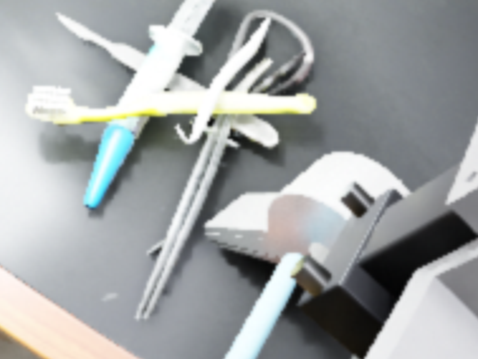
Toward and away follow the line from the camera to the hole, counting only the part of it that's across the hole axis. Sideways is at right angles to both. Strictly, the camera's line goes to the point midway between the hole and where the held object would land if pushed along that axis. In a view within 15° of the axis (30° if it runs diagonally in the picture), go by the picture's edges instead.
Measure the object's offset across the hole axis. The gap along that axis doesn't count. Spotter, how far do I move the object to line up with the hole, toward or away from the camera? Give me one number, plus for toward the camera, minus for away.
+4.0 mm

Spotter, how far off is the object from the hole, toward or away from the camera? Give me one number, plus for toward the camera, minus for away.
-4.0 mm

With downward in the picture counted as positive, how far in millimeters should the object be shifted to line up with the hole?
+6.7 mm

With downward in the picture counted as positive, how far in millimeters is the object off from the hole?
-6.7 mm

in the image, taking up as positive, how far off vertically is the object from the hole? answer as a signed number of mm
+6.7 mm

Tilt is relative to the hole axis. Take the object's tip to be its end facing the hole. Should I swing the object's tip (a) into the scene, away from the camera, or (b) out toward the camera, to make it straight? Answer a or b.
b

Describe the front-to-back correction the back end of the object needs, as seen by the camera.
Leaning away from the camera

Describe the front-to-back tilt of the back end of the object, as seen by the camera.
Leaning toward the camera

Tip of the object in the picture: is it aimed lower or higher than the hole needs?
higher
